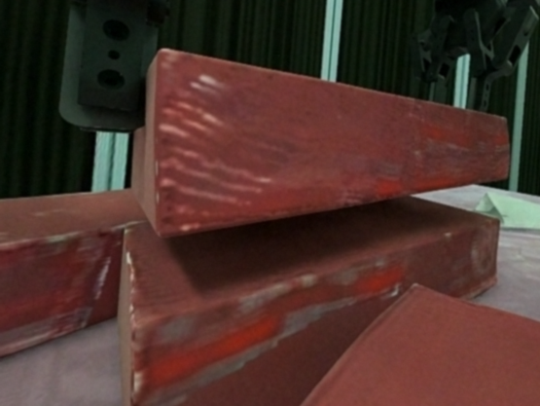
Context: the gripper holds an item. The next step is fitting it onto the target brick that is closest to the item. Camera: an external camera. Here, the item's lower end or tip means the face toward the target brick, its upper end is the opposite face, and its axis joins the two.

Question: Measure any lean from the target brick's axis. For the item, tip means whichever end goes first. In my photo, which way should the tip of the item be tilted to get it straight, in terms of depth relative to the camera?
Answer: Away from the camera

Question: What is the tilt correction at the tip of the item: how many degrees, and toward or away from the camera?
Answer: 2° away from the camera

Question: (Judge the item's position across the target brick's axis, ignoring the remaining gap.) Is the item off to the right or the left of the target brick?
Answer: It's off to the right.

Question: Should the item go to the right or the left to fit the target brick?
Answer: It should go to the left.

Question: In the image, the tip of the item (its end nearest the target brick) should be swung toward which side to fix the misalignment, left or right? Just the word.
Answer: left
